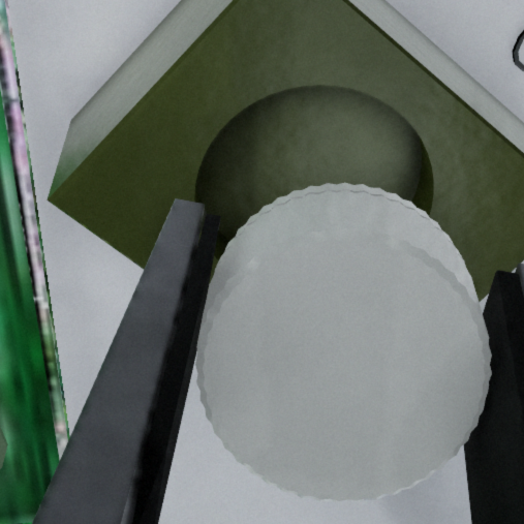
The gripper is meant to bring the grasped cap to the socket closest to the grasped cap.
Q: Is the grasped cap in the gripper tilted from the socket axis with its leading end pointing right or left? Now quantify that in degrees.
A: right, 4°
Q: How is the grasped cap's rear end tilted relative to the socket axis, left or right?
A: left
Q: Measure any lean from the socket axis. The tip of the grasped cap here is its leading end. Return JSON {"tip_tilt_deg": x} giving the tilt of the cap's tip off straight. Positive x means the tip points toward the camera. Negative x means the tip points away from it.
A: {"tip_tilt_deg": -10}
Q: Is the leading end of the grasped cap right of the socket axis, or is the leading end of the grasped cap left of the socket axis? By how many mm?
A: right, 0.4 mm
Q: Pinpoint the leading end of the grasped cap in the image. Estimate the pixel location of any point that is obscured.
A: (340, 307)
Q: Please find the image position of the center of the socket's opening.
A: (315, 196)
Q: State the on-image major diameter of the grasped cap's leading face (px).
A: 263 px
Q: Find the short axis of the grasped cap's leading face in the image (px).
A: 245 px
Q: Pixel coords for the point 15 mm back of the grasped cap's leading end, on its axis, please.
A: (343, 359)
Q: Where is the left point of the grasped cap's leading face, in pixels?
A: (212, 330)
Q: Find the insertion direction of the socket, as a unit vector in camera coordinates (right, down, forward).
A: [-0.09, -0.31, 0.95]
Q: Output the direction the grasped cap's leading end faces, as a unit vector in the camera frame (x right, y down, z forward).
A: [0.01, -0.16, 0.99]
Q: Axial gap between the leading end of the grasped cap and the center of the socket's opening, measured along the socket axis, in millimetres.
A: 33.6 mm
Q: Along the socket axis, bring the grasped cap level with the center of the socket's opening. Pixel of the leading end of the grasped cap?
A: (317, 195)
